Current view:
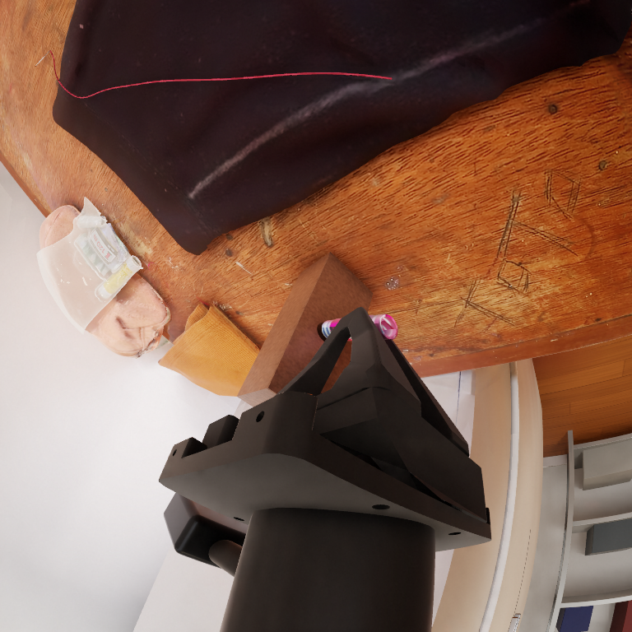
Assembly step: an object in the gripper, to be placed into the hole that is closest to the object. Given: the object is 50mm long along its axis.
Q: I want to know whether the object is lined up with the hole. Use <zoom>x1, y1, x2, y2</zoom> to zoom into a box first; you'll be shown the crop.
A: <zoom>290, 280, 400, 390</zoom>
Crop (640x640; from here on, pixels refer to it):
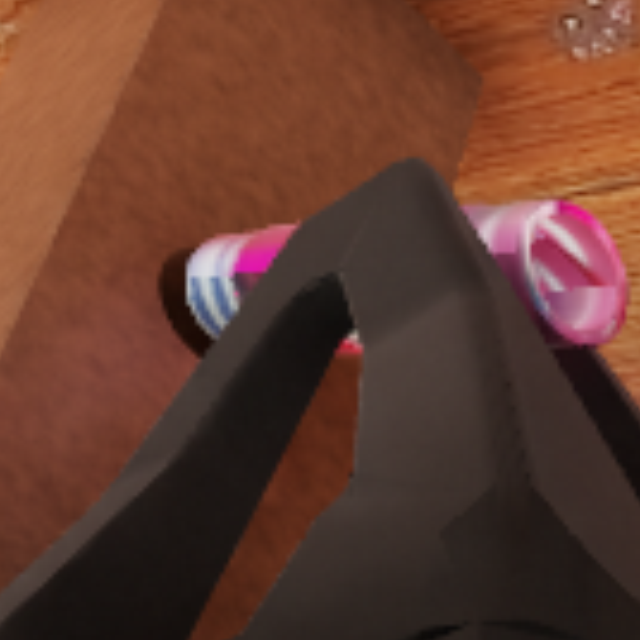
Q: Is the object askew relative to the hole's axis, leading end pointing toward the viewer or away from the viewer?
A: Away
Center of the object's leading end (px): (236, 293)
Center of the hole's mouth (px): (216, 309)
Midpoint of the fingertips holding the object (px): (422, 252)
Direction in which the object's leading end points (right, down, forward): [-0.49, 0.07, 0.87]
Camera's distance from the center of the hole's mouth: 18.4 cm
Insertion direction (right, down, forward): [-0.63, 0.33, 0.71]
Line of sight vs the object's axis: 32°
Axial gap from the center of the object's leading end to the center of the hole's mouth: 4.1 mm
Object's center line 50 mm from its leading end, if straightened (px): (636, 112)
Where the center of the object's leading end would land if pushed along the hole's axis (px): (210, 305)
